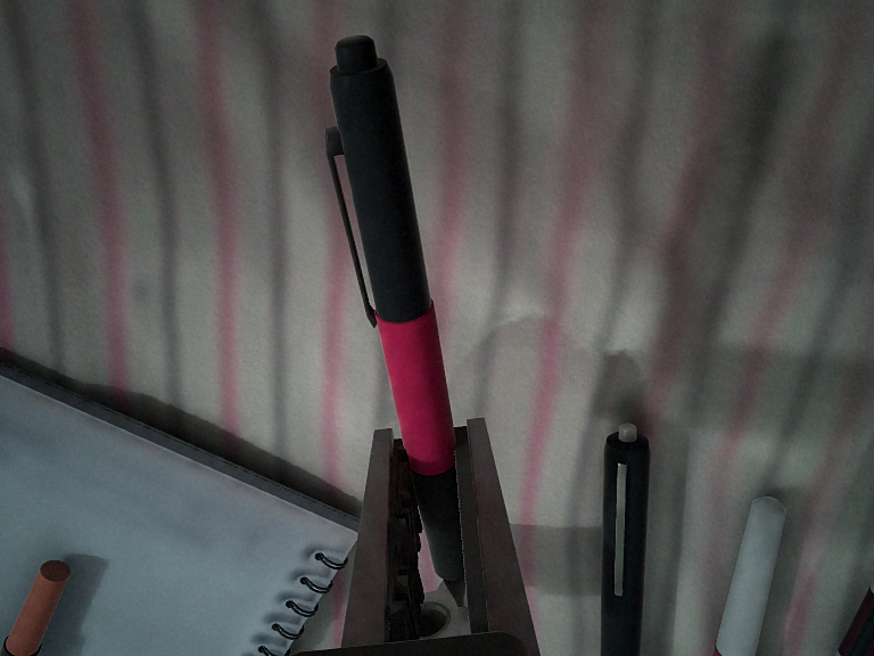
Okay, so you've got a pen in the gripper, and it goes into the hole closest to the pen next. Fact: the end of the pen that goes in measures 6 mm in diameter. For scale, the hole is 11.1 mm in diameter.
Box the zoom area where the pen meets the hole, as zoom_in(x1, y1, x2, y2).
zoom_in(350, 436, 570, 656)
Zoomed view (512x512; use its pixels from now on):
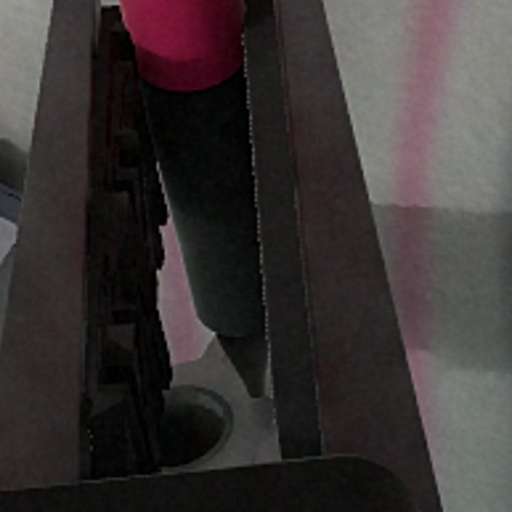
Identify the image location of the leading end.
(256, 389)
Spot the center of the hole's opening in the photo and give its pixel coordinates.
(173, 428)
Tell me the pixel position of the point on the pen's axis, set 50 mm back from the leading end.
(195, 69)
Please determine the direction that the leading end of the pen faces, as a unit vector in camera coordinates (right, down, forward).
[0.13, 0.80, 0.58]
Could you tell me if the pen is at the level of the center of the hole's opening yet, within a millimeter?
yes
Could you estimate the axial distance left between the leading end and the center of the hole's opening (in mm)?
1 mm
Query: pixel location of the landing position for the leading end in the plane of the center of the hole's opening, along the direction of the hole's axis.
(257, 394)
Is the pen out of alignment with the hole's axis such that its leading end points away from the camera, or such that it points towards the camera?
away
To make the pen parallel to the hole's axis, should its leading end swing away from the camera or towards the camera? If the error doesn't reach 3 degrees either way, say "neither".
towards
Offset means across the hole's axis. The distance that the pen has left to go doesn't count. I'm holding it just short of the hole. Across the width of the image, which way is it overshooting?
To the right.
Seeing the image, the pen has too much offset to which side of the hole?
The right
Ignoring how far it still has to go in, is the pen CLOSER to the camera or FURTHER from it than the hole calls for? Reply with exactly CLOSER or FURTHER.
FURTHER
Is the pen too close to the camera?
No.
